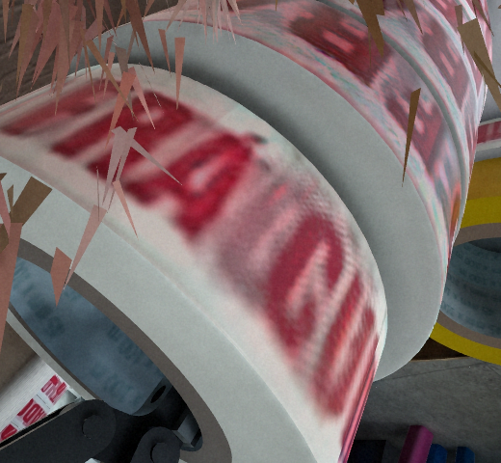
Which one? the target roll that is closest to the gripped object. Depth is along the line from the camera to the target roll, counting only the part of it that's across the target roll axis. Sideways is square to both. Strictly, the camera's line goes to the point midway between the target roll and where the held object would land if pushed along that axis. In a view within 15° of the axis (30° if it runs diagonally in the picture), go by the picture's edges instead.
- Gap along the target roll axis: 7 mm
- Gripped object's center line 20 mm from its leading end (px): (141, 303)
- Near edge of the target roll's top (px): (341, 91)

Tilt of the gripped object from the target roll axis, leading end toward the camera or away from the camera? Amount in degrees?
Toward, 1.0 deg

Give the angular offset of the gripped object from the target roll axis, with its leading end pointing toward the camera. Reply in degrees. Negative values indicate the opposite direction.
1.0

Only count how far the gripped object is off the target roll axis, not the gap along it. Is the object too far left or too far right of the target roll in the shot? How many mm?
Left, 2 mm

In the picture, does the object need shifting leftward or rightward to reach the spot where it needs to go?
It needs shifting rightward.

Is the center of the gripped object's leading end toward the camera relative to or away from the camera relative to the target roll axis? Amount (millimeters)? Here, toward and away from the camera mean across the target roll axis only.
Away, 6 mm

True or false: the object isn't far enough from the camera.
False
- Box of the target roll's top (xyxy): [48, 21, 441, 390]
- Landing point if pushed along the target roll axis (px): (187, 252)
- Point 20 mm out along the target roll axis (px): (164, 286)
